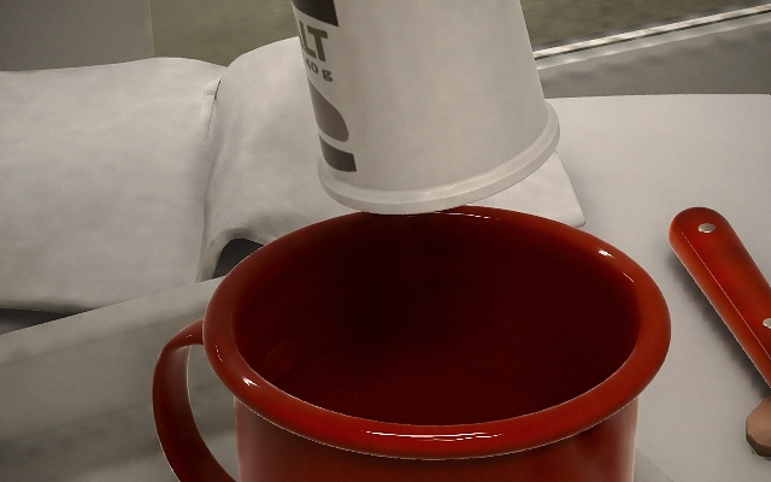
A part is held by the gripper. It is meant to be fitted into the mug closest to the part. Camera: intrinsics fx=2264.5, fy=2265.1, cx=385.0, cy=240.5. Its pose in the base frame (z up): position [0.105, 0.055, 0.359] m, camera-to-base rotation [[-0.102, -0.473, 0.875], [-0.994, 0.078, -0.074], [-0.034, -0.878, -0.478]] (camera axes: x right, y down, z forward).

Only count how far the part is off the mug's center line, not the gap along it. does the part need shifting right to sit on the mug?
no
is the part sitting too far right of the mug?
yes
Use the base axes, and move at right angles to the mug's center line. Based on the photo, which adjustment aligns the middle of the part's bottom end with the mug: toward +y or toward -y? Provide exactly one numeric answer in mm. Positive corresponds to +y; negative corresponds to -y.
0.4
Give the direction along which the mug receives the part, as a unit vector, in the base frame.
[0.00, 0.00, -1.00]
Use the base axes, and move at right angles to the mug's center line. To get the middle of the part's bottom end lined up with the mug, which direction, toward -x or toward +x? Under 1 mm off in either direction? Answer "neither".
+x
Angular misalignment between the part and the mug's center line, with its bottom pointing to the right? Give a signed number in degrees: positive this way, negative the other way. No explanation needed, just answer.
10
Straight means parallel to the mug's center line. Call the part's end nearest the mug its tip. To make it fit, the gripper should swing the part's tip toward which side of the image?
Left
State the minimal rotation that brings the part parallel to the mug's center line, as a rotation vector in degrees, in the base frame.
[10, -1, 0]
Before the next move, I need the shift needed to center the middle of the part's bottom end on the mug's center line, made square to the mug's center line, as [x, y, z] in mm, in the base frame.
[5.4, 0.4, 0.0]
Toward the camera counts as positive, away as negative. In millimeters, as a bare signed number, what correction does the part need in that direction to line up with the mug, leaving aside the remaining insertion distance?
-5.3
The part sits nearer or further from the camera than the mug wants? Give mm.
Nearer, 5.3 mm.
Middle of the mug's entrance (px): x=438, y=310
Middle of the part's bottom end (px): x=439, y=153
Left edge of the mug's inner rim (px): x=230, y=315
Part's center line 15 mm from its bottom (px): x=423, y=81
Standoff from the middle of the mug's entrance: 36.8 mm
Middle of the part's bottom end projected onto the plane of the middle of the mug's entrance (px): x=443, y=324
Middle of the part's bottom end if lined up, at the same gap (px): x=433, y=141
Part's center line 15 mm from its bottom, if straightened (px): x=437, y=80
